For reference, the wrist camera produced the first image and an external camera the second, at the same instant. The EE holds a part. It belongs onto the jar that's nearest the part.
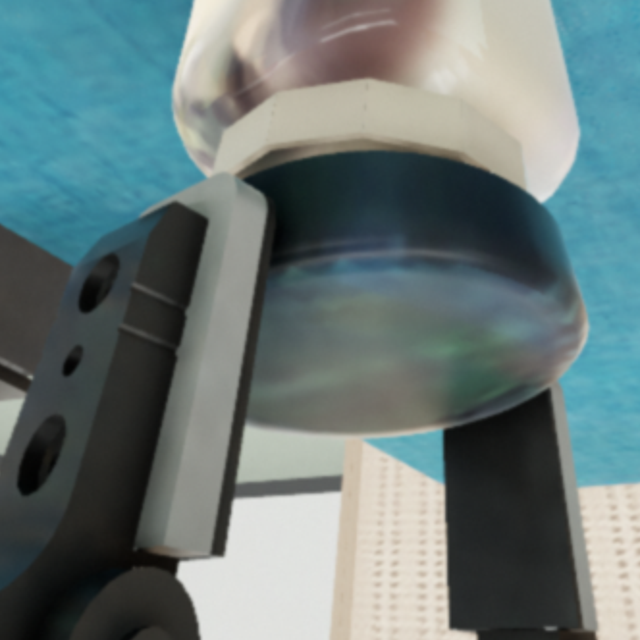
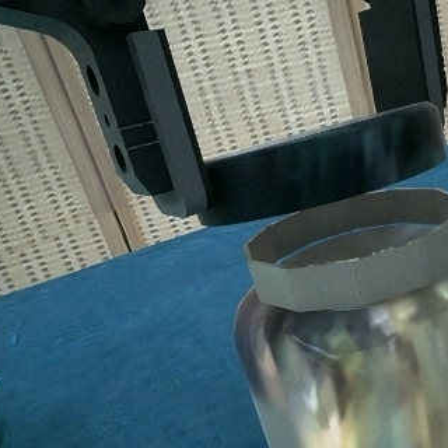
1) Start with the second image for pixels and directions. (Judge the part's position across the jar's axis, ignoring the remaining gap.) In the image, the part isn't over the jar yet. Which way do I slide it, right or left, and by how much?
Right, 5.3 mm

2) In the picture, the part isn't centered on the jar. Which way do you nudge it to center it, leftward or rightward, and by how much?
Rightward, 5.3 mm

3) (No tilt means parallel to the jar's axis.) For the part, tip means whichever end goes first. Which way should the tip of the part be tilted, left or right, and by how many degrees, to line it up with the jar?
Left, 2 degrees

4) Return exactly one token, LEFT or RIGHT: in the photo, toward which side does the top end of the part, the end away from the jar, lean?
LEFT

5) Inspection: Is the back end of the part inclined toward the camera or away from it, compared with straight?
The back end is inclined 5° away from the camera.

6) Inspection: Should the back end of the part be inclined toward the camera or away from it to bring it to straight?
The back end should be inclined 5° toward the camera.
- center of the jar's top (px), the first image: [368, 237]
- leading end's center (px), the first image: [362, 279]
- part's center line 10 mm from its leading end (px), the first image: [363, 339]
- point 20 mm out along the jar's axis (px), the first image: [360, 347]
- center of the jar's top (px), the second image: [351, 221]
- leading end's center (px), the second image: [322, 187]
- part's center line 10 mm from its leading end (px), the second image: [312, 150]
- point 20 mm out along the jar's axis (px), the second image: [334, 149]
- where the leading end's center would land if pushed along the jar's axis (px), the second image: [332, 226]
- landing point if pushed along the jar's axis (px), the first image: [367, 221]
